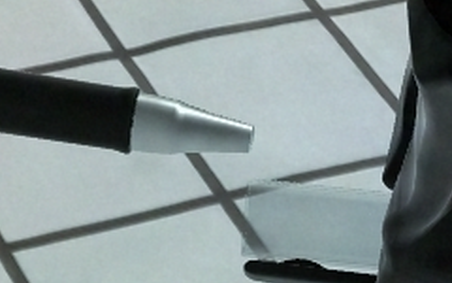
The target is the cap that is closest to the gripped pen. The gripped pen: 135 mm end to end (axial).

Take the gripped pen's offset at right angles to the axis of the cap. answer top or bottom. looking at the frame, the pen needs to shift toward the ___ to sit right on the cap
bottom

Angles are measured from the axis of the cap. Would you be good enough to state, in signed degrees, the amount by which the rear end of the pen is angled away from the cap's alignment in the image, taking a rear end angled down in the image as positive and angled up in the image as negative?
-3.4°

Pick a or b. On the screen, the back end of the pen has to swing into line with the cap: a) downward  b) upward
a
